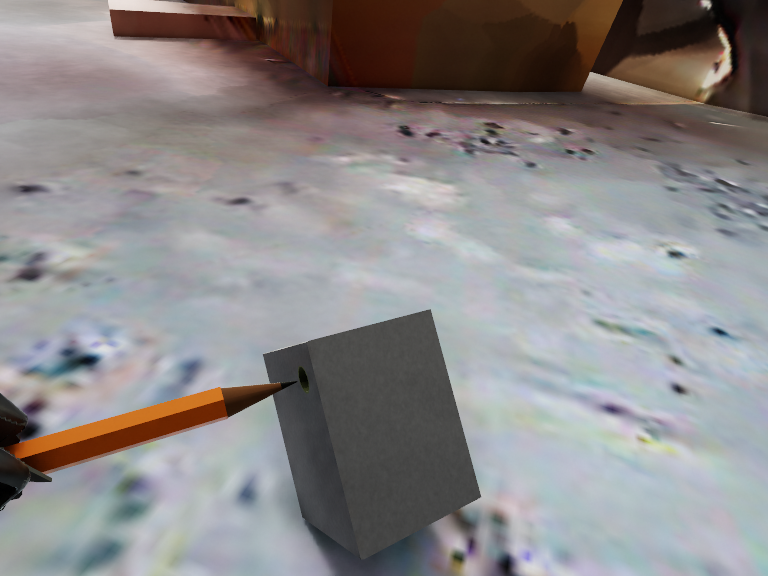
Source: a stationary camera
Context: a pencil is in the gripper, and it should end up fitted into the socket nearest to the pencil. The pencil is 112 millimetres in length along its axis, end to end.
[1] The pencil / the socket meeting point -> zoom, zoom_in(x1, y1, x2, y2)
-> zoom_in(120, 280, 320, 480)
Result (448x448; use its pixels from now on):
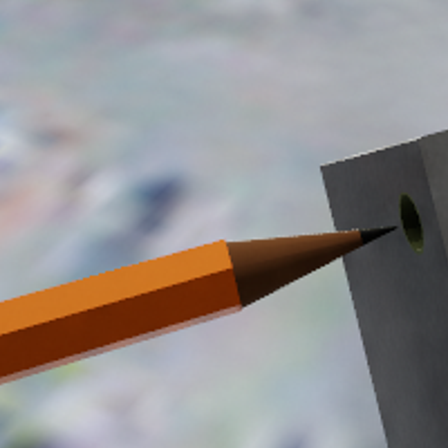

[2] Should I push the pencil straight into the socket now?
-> No. Swing the pencil's back end 7° to the near side, pivoting on its leading end. Shift the pencil 5 mm to the near side. Then slide it straight in.
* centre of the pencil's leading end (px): [397, 227]
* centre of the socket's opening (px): [411, 222]
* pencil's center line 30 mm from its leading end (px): [94, 316]
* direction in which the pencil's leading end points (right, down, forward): [0.90, -0.21, 0.38]

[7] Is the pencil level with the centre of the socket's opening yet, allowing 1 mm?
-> yes
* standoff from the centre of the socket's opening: 0 mm
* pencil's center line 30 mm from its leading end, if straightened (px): [93, 318]
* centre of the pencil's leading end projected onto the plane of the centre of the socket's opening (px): [398, 226]
